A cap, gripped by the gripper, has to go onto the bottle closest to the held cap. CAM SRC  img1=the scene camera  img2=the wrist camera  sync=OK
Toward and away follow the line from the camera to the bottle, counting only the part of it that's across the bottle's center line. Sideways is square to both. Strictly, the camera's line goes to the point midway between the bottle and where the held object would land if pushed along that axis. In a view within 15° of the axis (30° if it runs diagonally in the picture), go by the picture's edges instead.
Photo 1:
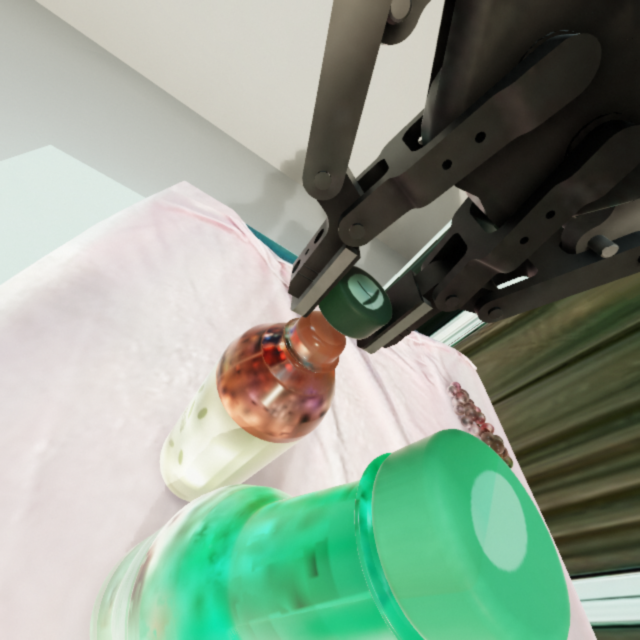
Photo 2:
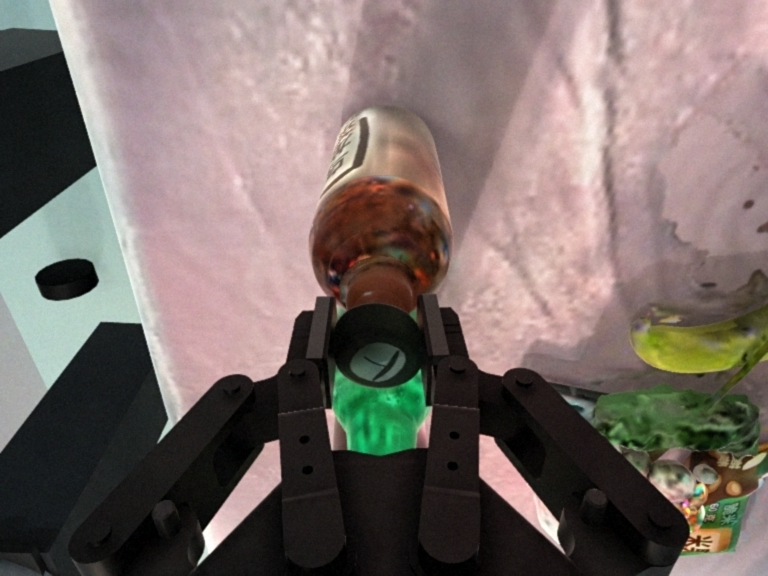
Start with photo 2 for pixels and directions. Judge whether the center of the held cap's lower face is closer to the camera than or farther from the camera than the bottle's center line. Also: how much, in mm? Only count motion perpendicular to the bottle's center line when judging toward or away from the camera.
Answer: 0 mm
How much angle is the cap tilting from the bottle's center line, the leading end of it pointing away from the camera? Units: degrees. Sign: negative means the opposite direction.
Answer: -7
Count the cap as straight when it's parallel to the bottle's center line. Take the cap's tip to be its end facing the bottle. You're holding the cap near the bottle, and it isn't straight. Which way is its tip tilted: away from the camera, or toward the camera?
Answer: toward
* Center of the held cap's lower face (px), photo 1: [342, 310]
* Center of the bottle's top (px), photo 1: [329, 326]
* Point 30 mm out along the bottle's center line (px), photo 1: [371, 283]
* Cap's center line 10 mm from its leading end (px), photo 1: [357, 298]
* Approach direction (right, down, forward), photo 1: [-0.56, 0.61, 0.56]
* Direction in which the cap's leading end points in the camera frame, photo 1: [-0.57, 0.52, 0.64]
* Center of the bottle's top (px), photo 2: [378, 312]
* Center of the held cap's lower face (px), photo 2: [377, 330]
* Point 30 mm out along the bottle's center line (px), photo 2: [377, 365]
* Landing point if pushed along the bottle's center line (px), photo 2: [377, 312]
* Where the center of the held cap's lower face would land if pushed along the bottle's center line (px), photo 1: [328, 326]
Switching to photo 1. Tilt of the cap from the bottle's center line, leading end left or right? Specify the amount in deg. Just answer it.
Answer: 4 deg left
